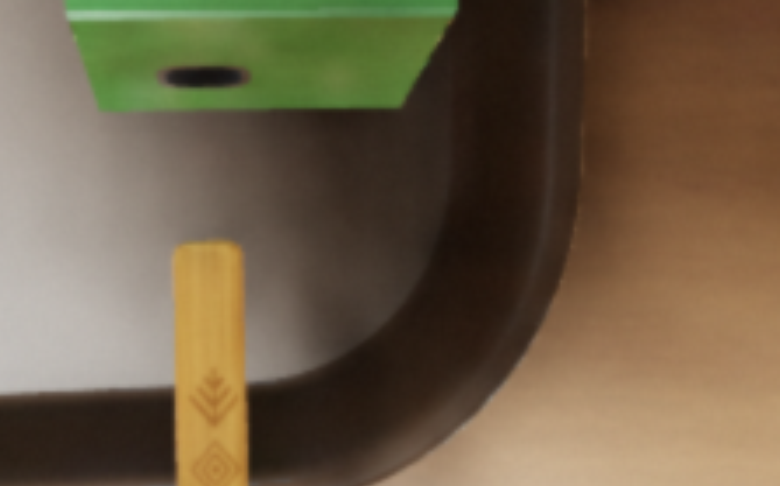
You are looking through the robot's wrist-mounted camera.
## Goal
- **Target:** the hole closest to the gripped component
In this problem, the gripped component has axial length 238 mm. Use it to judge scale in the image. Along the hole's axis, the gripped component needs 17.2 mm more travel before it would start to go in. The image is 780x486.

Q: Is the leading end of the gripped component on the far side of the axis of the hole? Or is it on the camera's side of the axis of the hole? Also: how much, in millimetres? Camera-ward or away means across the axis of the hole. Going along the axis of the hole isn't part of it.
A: Camera's side, 3 mm
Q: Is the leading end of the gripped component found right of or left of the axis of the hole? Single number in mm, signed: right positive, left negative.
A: 0
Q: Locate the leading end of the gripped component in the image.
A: (207, 243)
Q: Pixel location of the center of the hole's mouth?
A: (203, 77)
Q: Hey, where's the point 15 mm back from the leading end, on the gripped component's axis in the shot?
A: (210, 395)
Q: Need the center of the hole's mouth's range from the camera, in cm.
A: 14.9 cm
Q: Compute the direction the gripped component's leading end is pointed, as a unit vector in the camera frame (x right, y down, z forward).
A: [-0.02, -1.00, 0.00]
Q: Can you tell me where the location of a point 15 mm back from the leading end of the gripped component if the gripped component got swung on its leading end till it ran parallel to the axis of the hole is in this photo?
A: (209, 395)
